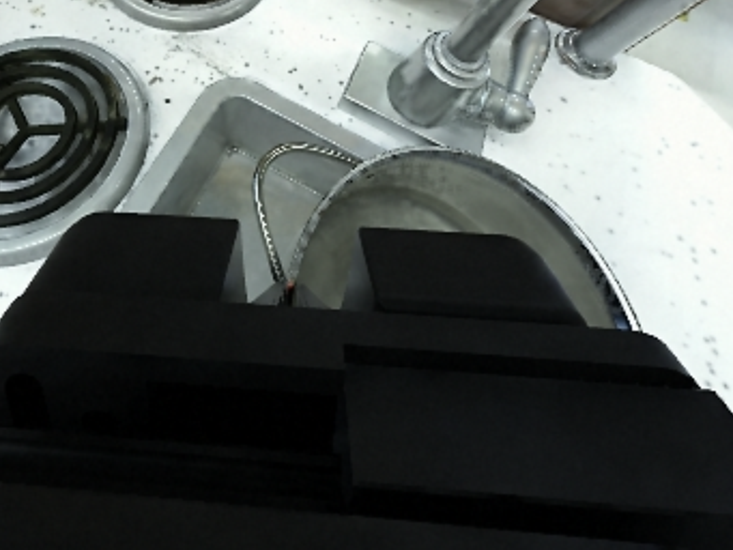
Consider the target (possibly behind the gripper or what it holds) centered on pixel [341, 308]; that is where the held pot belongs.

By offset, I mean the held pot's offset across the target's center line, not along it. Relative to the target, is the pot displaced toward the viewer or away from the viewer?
Away from the viewer
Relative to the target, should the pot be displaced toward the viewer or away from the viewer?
Toward the viewer
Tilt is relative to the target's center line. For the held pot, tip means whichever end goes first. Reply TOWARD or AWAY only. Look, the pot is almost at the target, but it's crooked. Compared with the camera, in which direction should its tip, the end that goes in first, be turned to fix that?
AWAY
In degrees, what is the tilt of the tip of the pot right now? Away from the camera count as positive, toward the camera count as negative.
-4°
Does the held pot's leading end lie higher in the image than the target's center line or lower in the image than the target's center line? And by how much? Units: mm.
lower, 8.9 mm
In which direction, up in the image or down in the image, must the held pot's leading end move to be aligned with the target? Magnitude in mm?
up, 8.9 mm
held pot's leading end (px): (395, 332)
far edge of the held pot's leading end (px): (503, 334)
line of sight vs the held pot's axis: 24°
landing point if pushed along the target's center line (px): (372, 330)
